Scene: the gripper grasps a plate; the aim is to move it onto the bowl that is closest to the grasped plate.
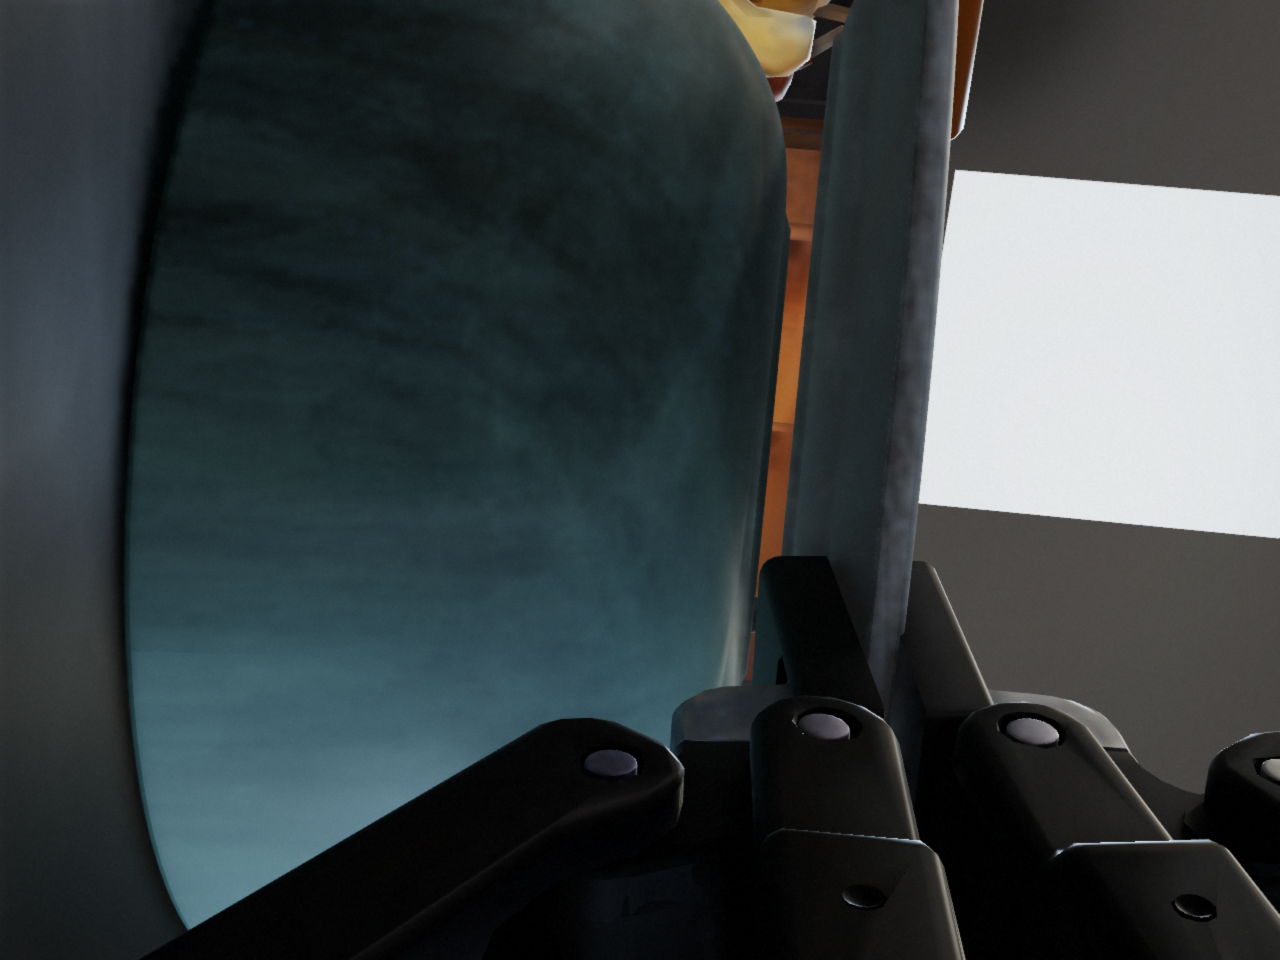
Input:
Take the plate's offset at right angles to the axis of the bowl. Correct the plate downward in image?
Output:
Yes
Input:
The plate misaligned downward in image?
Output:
No
